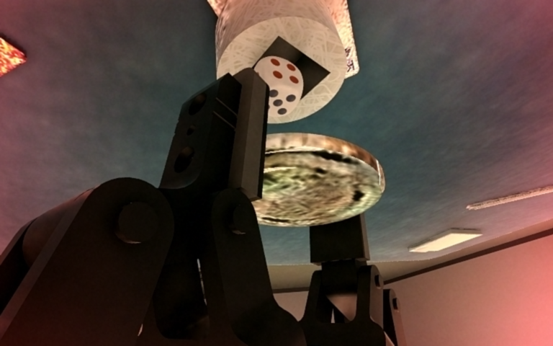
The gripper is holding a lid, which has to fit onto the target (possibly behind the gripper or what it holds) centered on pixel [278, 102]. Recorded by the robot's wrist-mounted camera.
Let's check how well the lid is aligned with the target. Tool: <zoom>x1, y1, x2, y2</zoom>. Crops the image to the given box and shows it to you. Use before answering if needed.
<zoom>170, 60, 410, 300</zoom>
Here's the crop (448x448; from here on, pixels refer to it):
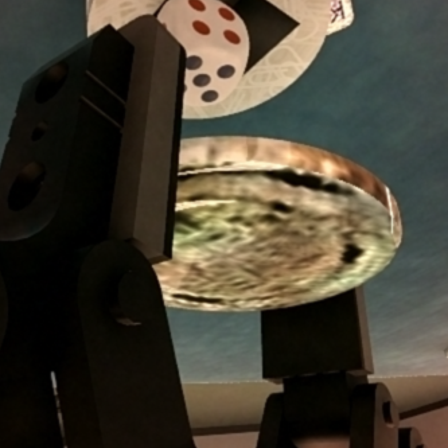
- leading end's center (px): (226, 238)
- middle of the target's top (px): (202, 80)
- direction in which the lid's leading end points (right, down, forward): [0.03, -0.87, 0.50]
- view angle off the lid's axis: 63°
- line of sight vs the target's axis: 46°
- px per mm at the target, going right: 4.7

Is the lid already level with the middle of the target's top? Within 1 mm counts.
no
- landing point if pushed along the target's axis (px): (200, 92)
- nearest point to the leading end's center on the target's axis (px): (228, 227)

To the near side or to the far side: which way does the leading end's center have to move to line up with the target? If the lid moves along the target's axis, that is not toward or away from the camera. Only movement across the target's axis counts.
near side

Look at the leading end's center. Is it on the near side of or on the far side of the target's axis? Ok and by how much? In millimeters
3.7 mm to the far side

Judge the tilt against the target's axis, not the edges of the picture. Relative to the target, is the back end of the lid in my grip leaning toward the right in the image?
No

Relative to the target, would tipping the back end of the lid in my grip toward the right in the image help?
Yes

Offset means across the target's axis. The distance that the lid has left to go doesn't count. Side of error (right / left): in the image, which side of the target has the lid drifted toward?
Left
